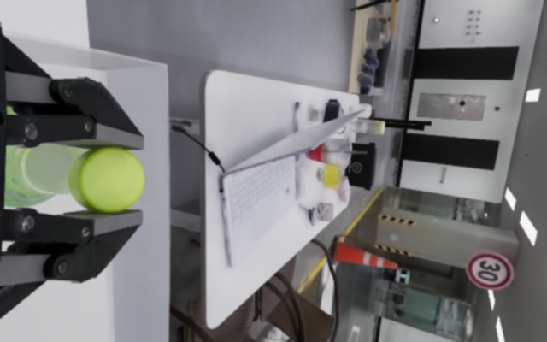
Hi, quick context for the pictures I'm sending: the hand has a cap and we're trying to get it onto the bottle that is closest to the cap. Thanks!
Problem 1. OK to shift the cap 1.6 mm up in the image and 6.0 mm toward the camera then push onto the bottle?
Not yet. Swing the cap's rear end 6° down in the image and 16° away from the camera, pivoting on its leading end. Then make that move, and push it straight on.
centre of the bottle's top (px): [67, 168]
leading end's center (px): [103, 179]
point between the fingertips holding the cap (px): [116, 180]
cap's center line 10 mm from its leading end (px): [112, 179]
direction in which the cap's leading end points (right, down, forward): [-0.76, 0.02, 0.65]
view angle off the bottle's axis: 32°
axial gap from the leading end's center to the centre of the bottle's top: 19.0 mm
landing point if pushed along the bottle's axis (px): [78, 173]
